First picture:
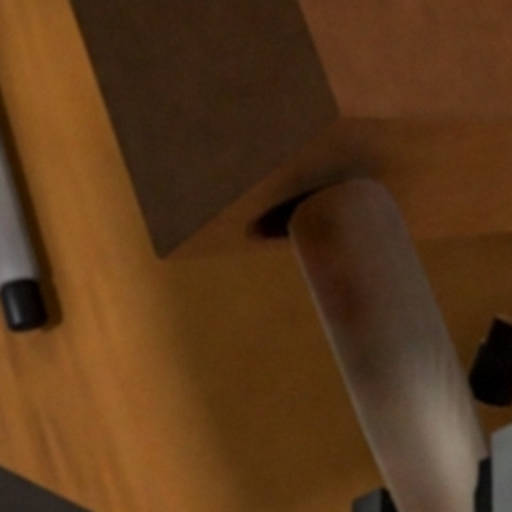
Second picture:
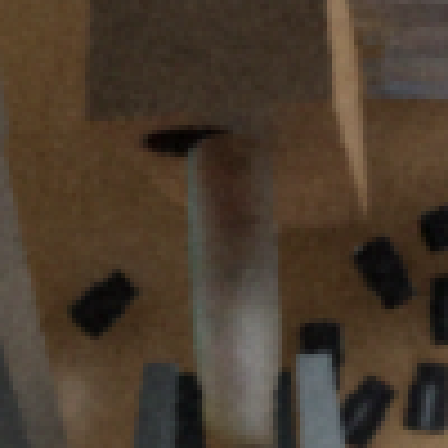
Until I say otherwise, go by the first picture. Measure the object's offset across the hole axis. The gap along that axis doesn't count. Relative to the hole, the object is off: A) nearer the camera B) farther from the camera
A
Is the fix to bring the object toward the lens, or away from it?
Away from the lens, 5.1 mm.
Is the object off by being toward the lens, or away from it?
Toward the lens, 5.1 mm.
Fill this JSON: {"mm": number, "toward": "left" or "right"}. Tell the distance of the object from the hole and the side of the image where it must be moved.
{"mm": 2.6, "toward": "left"}
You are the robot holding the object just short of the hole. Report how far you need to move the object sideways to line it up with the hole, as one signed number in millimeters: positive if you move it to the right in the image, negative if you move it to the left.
-2.6 mm
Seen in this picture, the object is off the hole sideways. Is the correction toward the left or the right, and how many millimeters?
Toward the left, 2.6 mm
